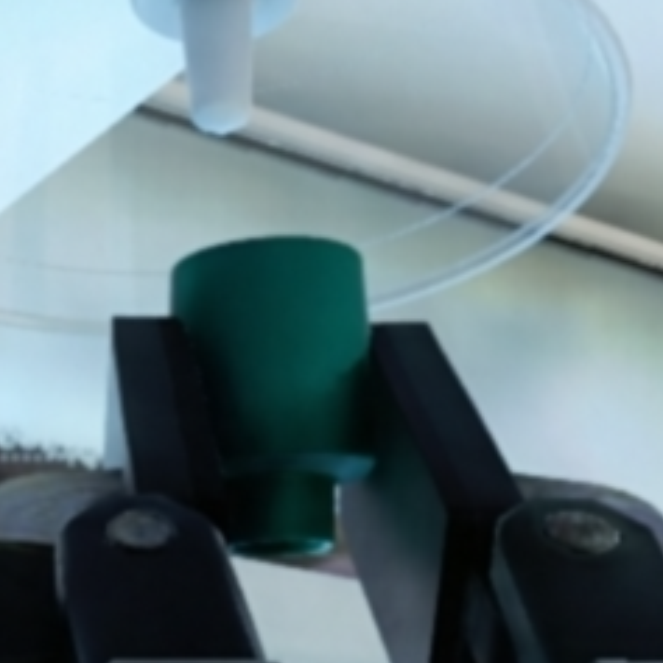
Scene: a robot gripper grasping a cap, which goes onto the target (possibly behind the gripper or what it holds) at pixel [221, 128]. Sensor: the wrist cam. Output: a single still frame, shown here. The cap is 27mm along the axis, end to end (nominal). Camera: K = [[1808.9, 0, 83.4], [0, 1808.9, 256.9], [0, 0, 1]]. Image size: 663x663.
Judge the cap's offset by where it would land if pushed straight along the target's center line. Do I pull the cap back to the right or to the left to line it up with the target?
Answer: left
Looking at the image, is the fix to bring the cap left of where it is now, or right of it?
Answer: The fix is to bring it left.
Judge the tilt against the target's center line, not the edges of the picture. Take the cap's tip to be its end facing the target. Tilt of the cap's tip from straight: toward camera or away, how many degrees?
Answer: Toward, 7°
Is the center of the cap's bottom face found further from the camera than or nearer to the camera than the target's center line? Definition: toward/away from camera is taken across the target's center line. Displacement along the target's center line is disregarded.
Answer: nearer
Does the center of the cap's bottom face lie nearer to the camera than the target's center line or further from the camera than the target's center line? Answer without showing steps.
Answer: nearer
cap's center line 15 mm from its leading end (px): (271,416)
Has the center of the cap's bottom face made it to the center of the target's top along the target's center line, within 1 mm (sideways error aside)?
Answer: no
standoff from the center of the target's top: 17.2 mm
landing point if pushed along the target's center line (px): (256,105)
